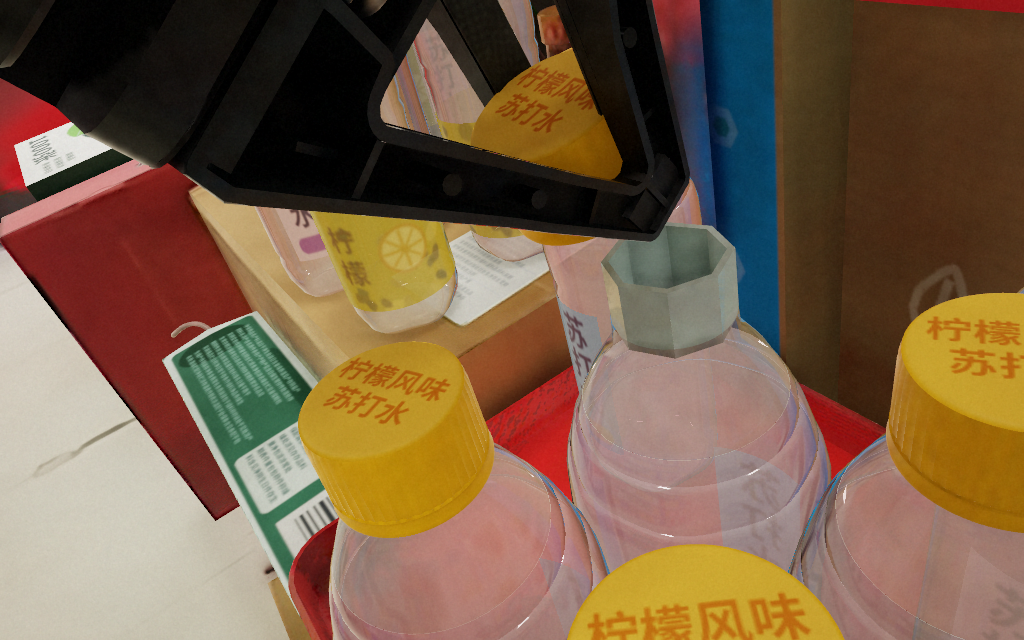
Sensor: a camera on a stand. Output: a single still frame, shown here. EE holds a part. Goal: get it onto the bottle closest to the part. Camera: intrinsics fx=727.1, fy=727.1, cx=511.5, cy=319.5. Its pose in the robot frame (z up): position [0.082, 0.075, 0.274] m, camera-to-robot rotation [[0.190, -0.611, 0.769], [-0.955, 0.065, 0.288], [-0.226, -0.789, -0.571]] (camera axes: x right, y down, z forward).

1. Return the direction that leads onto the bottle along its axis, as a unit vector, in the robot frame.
[0.00, 0.00, -1.00]
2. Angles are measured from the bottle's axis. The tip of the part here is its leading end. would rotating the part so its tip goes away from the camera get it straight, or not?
no
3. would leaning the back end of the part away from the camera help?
yes
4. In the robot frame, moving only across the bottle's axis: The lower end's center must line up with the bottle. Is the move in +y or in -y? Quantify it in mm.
12.2 mm -y
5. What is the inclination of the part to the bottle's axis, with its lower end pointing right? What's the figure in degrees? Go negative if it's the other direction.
14
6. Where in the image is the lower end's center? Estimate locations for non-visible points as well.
(589,182)
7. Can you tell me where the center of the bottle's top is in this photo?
(666,255)
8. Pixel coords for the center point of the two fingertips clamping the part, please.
(593,179)
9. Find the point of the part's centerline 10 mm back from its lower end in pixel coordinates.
(566,141)
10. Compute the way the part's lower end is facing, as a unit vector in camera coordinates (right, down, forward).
[0.47, 0.60, 0.65]
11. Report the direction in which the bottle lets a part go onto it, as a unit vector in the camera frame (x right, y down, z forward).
[0.23, 0.79, 0.57]
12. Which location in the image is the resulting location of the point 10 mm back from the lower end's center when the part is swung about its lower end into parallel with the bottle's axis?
(579,131)
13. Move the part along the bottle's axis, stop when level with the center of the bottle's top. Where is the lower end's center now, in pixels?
(604,265)
